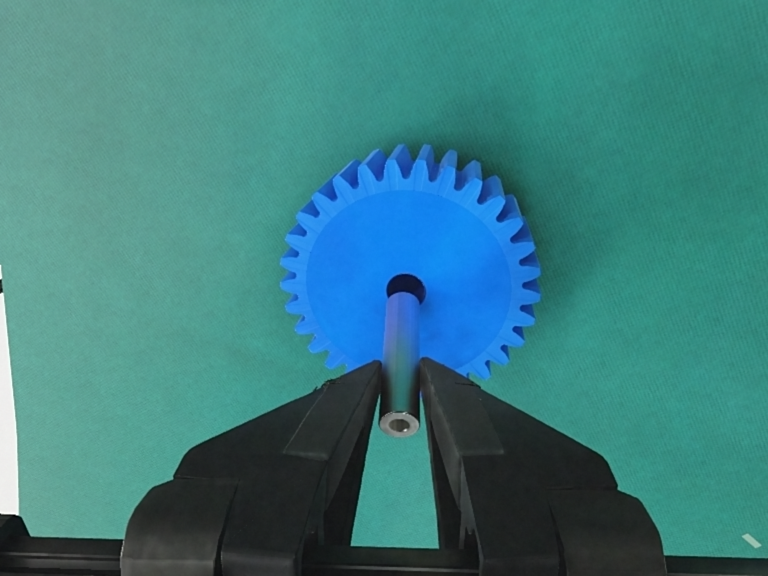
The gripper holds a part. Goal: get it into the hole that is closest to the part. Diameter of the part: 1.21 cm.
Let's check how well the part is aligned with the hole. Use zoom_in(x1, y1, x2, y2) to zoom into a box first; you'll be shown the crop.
zoom_in(320, 260, 480, 420)
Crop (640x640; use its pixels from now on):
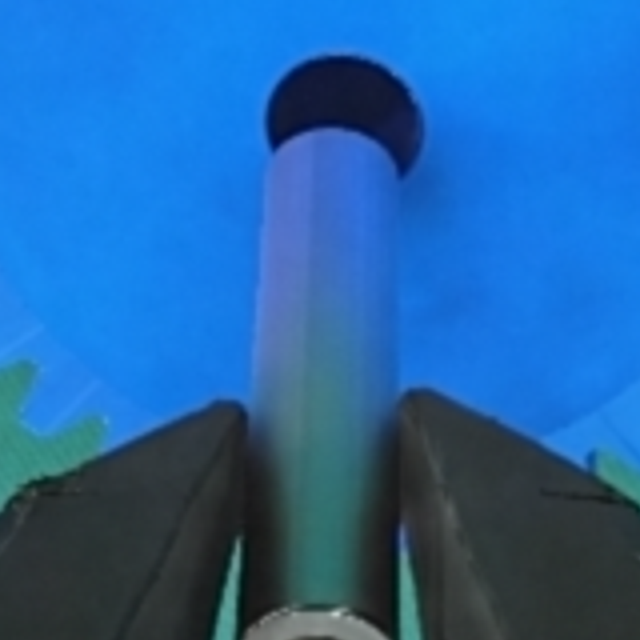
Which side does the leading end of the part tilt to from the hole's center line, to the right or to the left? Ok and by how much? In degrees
left, 8.0 degrees
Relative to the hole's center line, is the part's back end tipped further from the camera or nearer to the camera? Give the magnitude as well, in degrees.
further, 12.6 degrees
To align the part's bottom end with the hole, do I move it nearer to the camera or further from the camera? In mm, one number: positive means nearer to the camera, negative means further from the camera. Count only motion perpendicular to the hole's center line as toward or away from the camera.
3
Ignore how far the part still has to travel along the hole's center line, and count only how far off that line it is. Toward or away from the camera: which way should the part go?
Toward the camera
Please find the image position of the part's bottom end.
(331, 177)
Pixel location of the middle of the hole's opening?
(343, 126)
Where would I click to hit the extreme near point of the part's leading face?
(346, 127)
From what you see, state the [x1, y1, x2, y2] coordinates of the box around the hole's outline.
[270, 57, 418, 193]
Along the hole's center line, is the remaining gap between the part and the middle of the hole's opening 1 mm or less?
no
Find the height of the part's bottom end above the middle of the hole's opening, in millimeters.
5 mm
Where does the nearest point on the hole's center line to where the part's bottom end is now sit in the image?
(338, 149)
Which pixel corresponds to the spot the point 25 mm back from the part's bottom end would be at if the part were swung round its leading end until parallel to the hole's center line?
(297, 314)
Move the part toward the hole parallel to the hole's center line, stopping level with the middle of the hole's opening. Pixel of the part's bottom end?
(337, 153)
